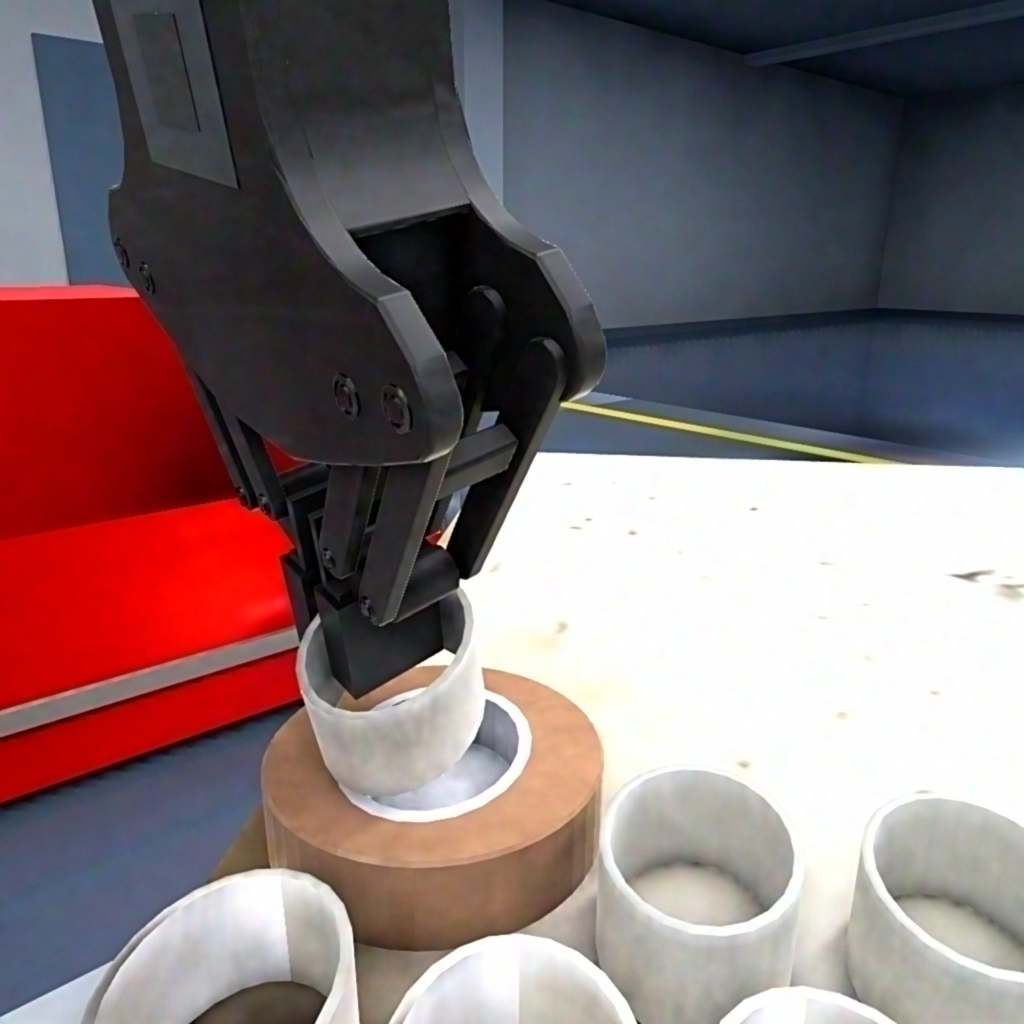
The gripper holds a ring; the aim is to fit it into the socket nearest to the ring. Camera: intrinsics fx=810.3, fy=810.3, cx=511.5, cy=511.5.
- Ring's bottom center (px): [404, 712]
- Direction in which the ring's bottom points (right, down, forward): [0.08, 0.82, 0.56]
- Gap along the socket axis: 5.1 mm
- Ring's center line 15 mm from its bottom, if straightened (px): [401, 632]
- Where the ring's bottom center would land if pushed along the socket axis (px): [405, 737]
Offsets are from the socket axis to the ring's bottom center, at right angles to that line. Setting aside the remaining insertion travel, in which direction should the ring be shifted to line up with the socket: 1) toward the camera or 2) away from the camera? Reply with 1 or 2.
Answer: 1
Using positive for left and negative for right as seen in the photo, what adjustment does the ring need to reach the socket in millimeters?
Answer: -5.1 mm
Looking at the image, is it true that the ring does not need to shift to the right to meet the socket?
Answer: No
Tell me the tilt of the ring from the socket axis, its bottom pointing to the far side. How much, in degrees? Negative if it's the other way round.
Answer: 16
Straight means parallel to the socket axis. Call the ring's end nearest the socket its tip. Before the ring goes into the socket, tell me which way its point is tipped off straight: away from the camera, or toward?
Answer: Away
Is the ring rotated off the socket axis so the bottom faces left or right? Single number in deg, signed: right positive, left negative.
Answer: 7
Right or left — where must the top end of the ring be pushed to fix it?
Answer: It must be pushed to the right.
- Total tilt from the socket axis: 18°
